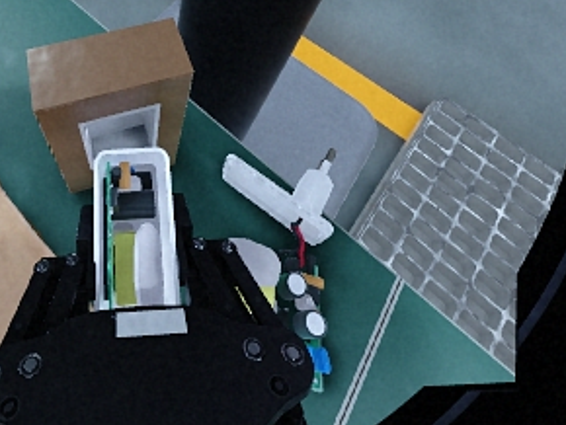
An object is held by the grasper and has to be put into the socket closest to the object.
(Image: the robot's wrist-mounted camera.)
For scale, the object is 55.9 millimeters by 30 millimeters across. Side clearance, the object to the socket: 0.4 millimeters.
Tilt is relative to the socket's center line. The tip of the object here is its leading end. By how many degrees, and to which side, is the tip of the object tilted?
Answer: 12° to the right
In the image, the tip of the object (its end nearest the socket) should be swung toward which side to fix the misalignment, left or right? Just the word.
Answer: left
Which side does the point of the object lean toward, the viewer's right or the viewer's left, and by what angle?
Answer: The viewer's right, 12°
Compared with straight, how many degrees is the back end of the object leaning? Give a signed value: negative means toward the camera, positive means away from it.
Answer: +11°
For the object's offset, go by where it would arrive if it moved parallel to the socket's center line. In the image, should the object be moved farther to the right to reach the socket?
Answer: No
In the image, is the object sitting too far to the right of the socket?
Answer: Yes
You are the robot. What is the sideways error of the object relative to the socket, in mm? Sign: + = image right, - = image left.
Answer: +2 mm
